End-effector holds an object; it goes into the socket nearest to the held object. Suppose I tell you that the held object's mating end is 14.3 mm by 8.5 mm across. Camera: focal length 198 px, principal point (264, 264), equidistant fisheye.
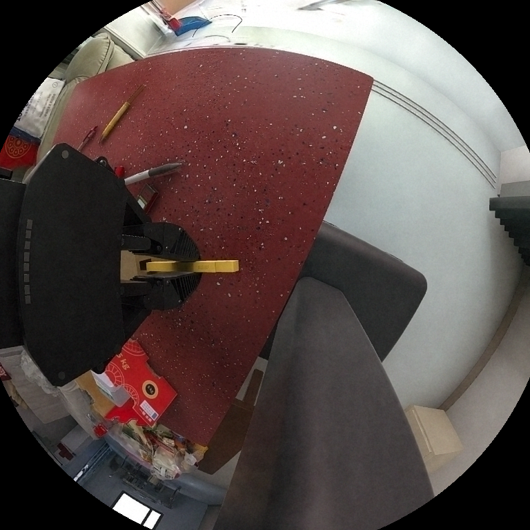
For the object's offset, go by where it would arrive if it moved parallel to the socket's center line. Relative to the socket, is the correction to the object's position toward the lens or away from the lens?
Toward the lens

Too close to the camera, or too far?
Too far.

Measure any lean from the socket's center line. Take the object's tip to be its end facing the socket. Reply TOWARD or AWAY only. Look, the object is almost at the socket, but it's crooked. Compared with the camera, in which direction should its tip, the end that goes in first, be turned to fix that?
TOWARD

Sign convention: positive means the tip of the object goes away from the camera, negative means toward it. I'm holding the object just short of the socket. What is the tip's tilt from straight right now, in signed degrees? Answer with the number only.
5.6

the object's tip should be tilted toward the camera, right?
yes
